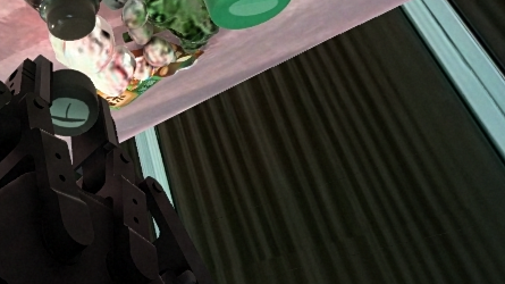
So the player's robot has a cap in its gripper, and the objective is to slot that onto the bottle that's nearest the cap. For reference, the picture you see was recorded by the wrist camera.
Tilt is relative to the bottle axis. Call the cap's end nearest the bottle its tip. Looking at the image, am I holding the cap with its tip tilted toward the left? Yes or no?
No
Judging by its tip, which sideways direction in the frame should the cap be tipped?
Left
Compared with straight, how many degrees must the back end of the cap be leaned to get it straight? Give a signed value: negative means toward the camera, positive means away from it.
+27°
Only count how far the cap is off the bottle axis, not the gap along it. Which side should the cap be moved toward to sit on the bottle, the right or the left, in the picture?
right
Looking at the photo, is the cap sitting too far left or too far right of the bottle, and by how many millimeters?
Too far left, 7.8 mm
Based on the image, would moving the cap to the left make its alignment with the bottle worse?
Yes
